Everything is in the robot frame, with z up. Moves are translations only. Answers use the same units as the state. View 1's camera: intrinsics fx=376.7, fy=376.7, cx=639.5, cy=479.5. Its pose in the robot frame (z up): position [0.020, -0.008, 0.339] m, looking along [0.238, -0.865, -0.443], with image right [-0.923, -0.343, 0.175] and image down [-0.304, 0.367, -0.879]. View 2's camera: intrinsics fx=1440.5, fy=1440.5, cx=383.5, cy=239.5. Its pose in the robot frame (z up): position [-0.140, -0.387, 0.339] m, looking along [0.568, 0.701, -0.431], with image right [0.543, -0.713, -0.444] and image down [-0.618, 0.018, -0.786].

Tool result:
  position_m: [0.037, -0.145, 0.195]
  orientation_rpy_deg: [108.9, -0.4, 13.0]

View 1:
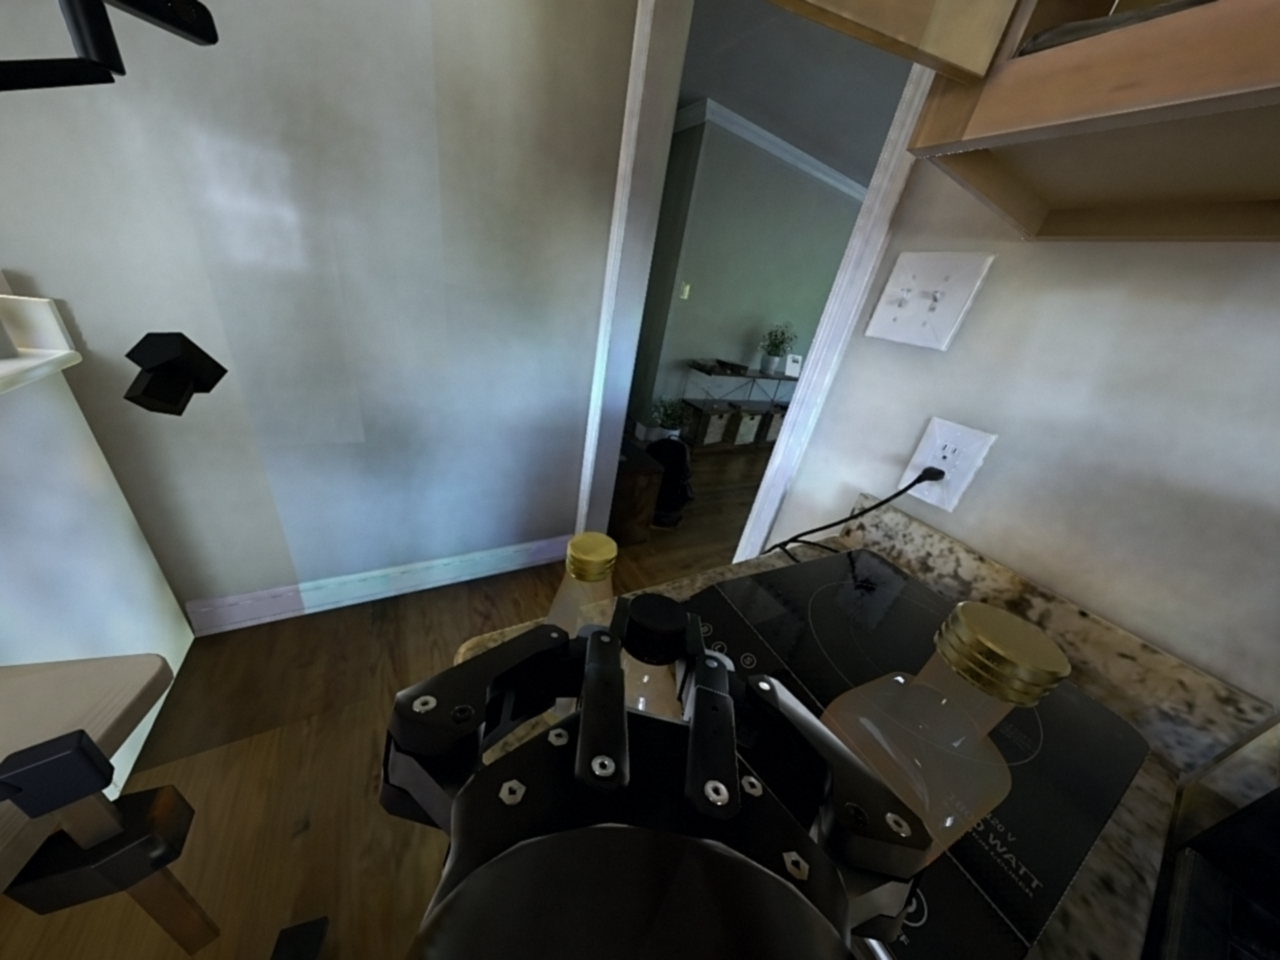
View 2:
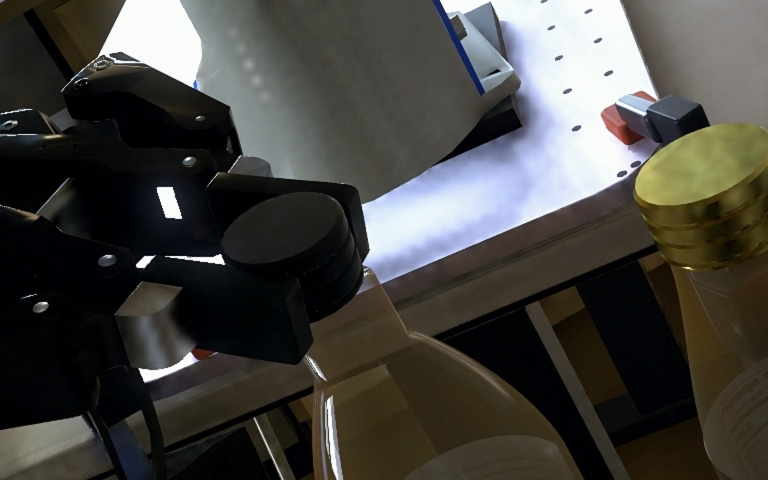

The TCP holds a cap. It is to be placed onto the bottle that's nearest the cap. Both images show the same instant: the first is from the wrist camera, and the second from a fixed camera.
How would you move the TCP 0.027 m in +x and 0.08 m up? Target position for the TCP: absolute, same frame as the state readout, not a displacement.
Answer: [0.064, -0.145, 0.275]
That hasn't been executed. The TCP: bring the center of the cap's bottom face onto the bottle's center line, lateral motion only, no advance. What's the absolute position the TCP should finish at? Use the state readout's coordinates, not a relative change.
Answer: [0.039, -0.148, 0.195]
